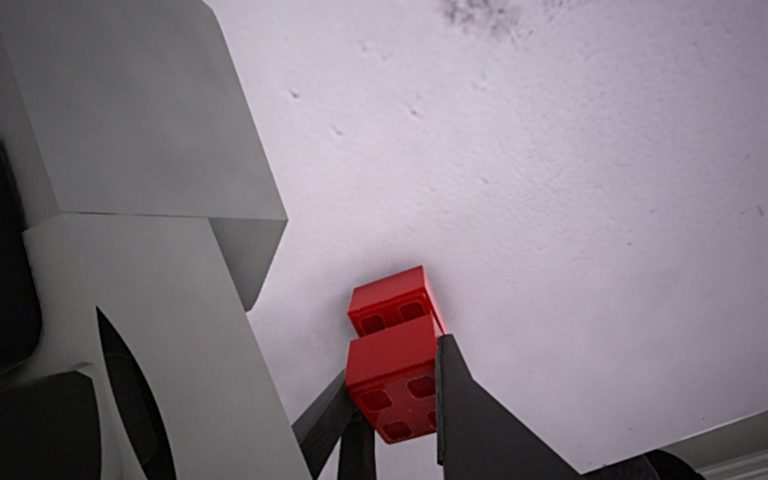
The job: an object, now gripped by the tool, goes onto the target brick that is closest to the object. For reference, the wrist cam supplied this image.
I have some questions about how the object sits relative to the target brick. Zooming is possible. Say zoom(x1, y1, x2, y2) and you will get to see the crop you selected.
zoom(310, 240, 510, 440)
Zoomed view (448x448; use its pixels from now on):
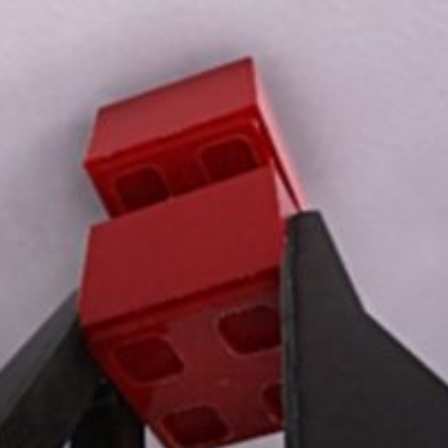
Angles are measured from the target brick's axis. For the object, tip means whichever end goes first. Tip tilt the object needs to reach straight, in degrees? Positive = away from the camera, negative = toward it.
+8°
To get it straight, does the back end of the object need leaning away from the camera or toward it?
Toward the camera
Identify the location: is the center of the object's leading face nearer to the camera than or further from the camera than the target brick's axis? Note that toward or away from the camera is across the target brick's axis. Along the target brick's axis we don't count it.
further
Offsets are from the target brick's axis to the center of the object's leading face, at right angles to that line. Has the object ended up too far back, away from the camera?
Yes
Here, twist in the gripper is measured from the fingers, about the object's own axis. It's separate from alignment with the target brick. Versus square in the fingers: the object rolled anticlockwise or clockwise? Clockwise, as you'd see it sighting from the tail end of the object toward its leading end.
anticlockwise
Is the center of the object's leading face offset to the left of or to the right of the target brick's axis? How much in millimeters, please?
2.5 mm right
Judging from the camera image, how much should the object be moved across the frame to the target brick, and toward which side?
2.5 mm toward the left
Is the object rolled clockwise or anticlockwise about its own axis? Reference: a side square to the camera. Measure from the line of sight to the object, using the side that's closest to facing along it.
anticlockwise
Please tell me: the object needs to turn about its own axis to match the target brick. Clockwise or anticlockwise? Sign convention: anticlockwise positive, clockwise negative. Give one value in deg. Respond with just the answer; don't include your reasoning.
-3
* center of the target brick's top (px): x=202, y=216
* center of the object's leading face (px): x=218, y=263
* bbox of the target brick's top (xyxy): [89, 118, 312, 305]
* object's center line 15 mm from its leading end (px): x=221, y=343
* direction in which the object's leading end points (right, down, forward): [0.03, -0.48, 0.88]
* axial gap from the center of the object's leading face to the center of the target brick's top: 6.7 mm
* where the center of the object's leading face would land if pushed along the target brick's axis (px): x=217, y=237
